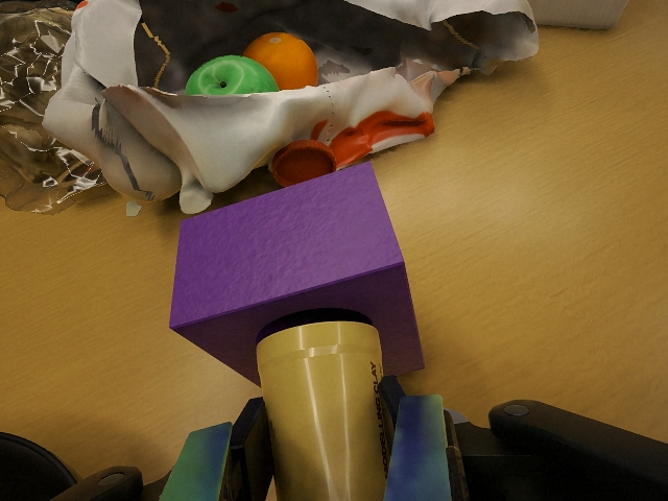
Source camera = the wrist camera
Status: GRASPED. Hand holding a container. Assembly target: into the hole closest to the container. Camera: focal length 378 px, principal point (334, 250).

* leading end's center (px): (318, 342)
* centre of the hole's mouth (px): (316, 338)
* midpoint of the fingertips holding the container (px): (328, 414)
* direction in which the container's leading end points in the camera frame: [-0.15, -0.86, 0.48]
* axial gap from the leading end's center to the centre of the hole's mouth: 6.9 mm
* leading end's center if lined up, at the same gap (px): (318, 354)
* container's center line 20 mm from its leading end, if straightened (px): (326, 396)
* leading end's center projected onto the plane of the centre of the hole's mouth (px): (316, 325)
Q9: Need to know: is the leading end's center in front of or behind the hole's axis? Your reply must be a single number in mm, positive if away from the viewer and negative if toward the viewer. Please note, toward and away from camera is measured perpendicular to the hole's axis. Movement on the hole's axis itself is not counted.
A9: -11.3
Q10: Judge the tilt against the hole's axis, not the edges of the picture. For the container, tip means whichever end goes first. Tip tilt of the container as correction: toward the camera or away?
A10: As correction, the tip should be tilted 8° away from the camera.
